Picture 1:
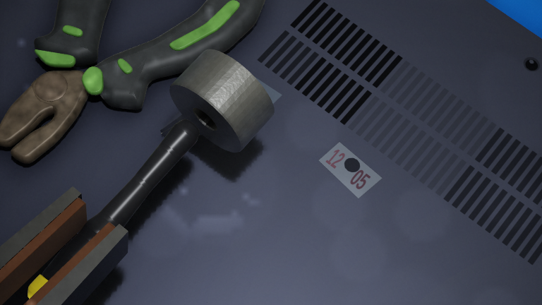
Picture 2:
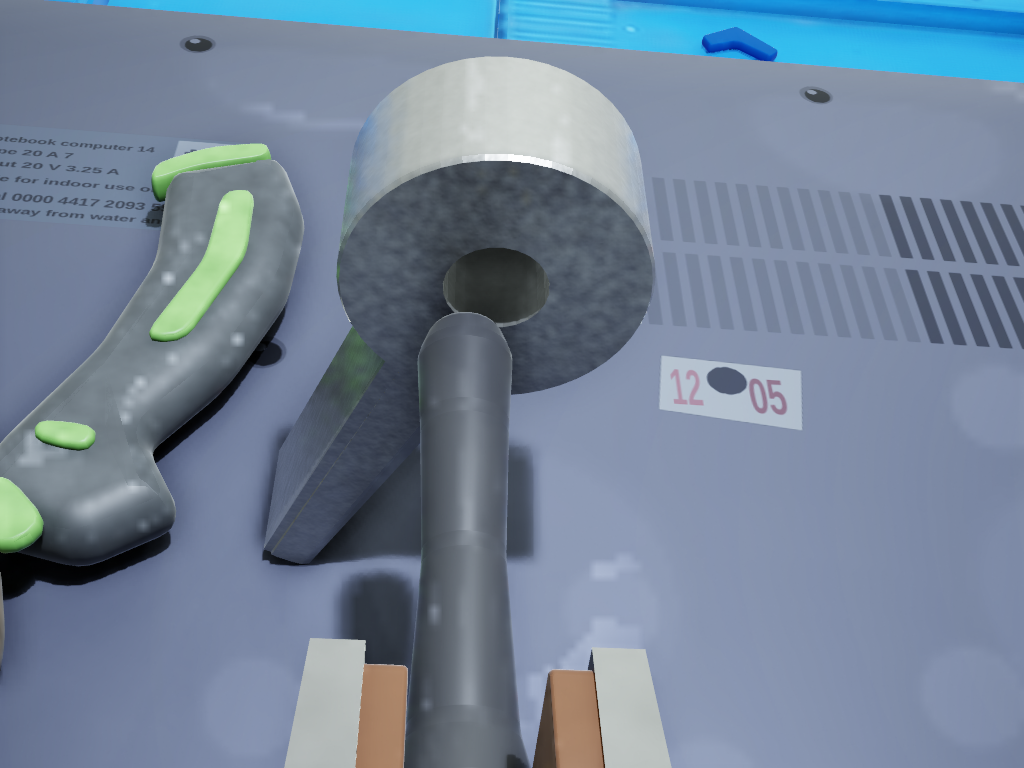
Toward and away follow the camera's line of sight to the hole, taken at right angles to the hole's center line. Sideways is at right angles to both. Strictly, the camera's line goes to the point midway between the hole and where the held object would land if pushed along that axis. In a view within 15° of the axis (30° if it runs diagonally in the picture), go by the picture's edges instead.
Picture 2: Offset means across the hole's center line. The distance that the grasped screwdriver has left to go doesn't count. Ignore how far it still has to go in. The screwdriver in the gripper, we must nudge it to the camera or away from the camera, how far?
To the camera, 2.9 mm.
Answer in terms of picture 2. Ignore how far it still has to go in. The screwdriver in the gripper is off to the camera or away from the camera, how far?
Away from the camera, 2.9 mm.
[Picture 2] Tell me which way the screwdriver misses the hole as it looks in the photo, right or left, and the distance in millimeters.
Left, 3.0 millimeters
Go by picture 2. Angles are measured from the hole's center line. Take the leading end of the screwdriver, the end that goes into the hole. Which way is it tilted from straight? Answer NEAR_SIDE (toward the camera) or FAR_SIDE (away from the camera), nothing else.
NEAR_SIDE
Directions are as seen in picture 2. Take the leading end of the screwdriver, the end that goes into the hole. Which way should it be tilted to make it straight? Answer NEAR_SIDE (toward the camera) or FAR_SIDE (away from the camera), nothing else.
FAR_SIDE
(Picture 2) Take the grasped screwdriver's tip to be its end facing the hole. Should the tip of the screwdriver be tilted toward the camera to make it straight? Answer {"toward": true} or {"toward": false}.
{"toward": false}
